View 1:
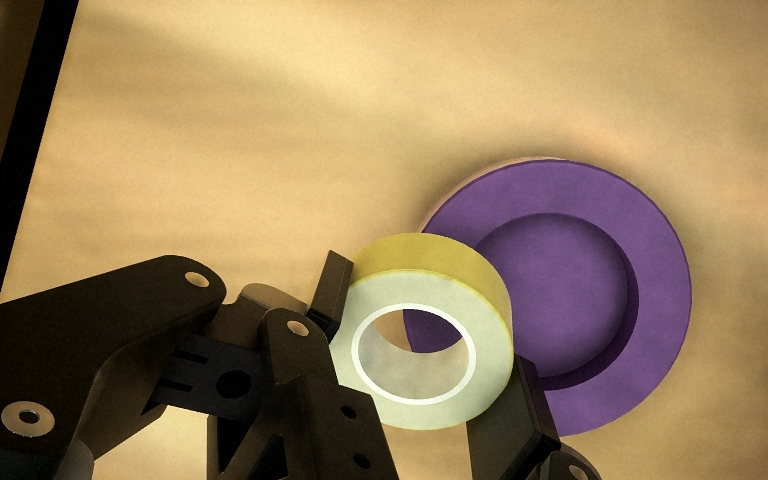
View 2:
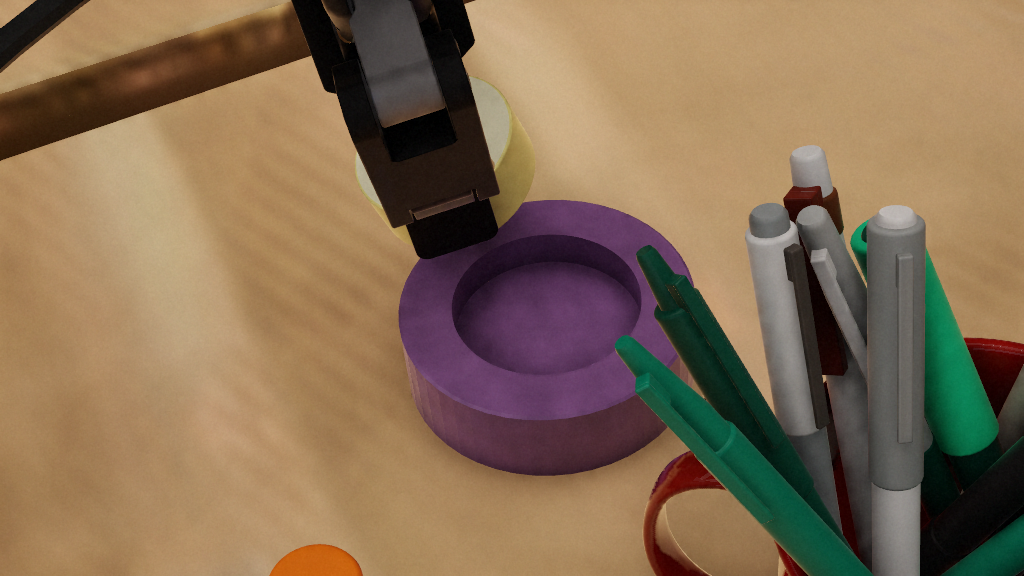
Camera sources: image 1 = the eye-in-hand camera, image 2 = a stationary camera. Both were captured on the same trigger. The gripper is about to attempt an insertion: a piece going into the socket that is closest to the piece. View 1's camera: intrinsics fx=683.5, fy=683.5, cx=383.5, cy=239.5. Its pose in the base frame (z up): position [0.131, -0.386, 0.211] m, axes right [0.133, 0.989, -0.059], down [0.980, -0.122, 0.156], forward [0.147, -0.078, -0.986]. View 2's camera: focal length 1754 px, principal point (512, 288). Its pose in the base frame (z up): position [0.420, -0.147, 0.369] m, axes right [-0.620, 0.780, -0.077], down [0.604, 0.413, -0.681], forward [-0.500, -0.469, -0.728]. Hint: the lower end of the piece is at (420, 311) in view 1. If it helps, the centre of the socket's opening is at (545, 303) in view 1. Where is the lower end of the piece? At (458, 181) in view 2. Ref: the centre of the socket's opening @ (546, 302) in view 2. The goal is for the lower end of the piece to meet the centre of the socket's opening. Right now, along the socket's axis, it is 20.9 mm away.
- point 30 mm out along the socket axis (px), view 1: (567, 335)
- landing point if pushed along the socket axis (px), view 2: (465, 235)
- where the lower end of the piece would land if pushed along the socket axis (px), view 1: (420, 292)
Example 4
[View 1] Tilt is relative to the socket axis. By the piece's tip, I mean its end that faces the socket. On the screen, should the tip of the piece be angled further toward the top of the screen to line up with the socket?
No
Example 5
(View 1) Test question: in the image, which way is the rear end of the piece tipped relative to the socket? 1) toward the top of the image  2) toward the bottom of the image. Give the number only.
2
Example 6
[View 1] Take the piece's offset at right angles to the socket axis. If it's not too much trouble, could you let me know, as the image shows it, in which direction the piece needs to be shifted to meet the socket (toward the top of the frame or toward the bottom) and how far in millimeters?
Toward the bottom of the frame, 2.7 mm
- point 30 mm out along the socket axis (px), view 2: (538, 222)
